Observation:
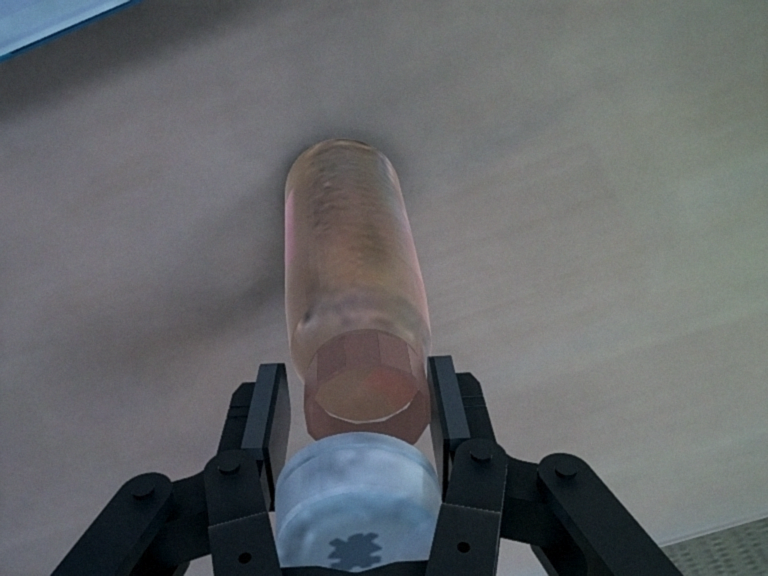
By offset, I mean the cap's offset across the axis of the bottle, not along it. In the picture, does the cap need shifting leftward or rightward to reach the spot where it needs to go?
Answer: It needs shifting rightward.
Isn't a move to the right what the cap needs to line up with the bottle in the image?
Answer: Yes
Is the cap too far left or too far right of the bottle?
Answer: left
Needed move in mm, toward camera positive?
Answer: 7.2 mm
